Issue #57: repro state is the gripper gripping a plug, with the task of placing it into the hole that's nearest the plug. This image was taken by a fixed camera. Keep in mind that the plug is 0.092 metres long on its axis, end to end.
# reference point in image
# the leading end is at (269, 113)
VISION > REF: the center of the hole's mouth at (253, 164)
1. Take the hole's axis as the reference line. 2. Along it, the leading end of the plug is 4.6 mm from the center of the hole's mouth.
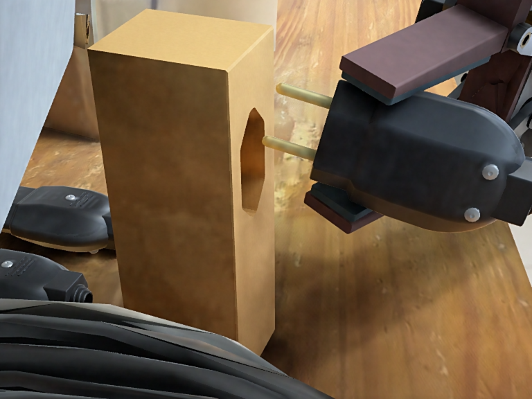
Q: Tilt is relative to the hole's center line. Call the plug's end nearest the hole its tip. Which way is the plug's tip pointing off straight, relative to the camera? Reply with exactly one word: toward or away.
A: toward

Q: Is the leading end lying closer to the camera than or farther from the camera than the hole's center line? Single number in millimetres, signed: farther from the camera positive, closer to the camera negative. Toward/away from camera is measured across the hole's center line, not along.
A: -6

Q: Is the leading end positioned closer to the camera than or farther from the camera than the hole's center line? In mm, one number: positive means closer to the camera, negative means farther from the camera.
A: 6

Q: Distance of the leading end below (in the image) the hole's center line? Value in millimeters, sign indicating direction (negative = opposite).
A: -17

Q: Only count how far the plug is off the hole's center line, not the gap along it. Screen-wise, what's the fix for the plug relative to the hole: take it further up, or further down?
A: Take it further down on the screen.

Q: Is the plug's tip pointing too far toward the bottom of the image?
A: No

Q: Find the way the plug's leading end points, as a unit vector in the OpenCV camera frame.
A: [-0.95, -0.30, 0.07]

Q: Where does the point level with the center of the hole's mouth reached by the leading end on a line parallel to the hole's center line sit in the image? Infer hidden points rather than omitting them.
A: (256, 111)
